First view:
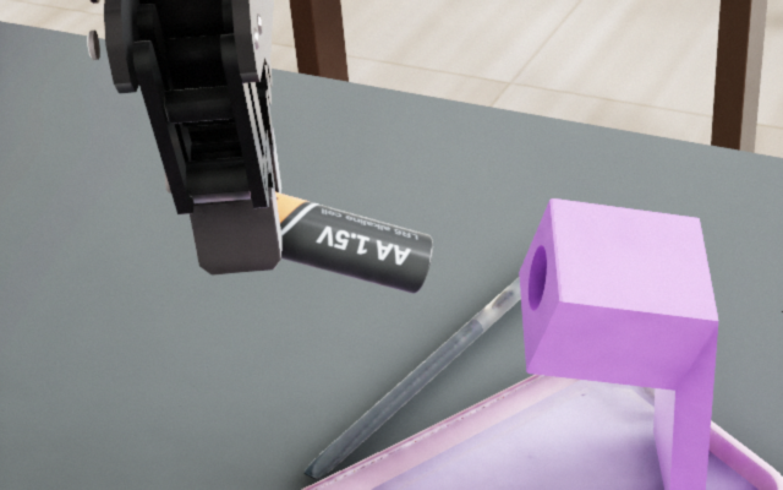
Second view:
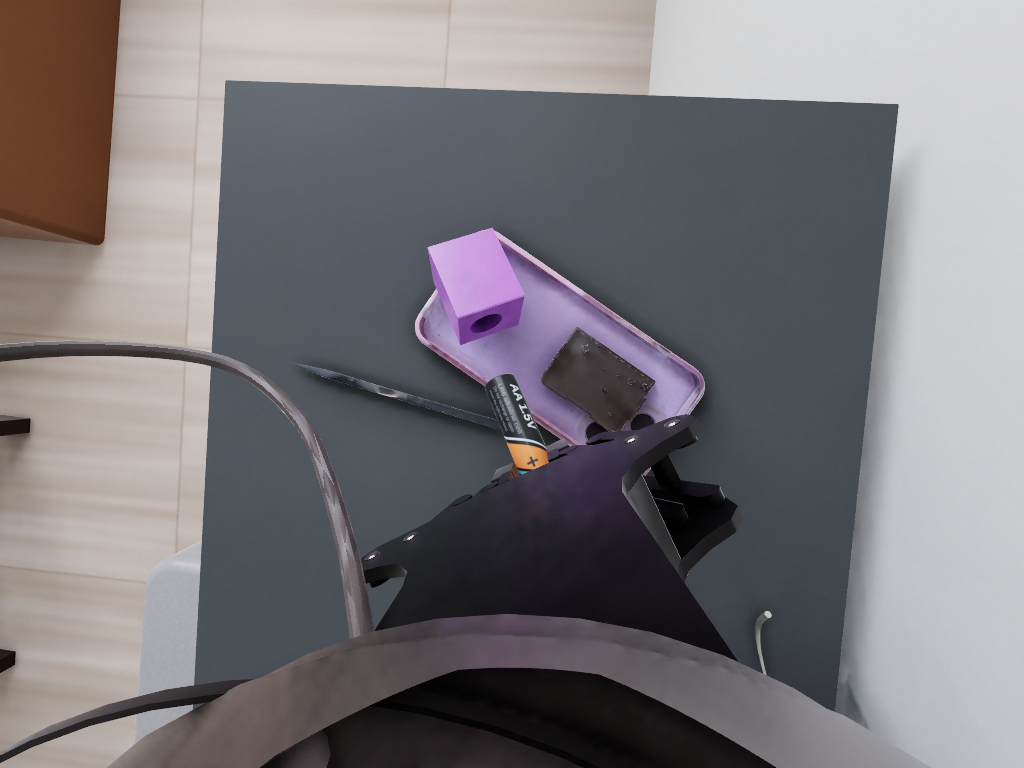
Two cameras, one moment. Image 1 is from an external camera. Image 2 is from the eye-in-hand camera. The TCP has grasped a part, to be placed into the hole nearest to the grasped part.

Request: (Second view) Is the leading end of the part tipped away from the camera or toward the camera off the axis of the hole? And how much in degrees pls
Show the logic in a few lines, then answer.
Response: If it were straight, the part would be seen about 74° from end-on
It's seen about 65° from end-on
Its tail end leans 74 - 65 = 9° toward the camera, so its leading end points away from the camera
So: 9° away
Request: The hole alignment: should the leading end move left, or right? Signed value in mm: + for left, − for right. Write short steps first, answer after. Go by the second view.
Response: Leading end at (499,381), hole at (486,323)
Gap along the axis ≈ 25.5 mm
Pushed straight in, it lands at (477,331)
Its miss has a component of 11.1 px left
Scale that way ≈ 2.25 px/mm
Offset = 11.1 / 2.25 = 4.9 mm
So: -4.9
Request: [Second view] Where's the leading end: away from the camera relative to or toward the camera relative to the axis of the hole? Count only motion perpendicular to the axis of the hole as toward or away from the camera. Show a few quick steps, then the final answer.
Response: The second view: leading end at (499,381), hole at (486,323)
The first view: leading end at (423,265), hole at (537,278)
Let g be the gap along the axis, d the offset away from the second view's camera, and s the offset to the right in the second view
s ≈ -4.9 mm
In the second view it looks 25.1 mm out along the axis: 0.92 g + 0.4 d + 0.01 s = 25.1
In the first view it looks 0.3 mm across the axis (down is positive): 0.78 d + 0.63 s = 0.3
Solving: g = 25.4 mm, d = 4.3 mm
So: Away
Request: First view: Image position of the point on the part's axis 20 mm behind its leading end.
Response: (342,242)
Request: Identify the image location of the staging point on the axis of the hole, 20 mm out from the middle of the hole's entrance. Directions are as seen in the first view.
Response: (452,267)
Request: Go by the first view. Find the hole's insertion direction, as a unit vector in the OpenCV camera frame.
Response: [0.98, 0.13, 0.15]
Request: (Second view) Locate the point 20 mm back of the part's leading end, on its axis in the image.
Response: (516,422)
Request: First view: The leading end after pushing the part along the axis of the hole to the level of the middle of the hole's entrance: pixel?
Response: (530,278)
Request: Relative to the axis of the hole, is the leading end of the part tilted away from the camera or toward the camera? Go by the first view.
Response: Away
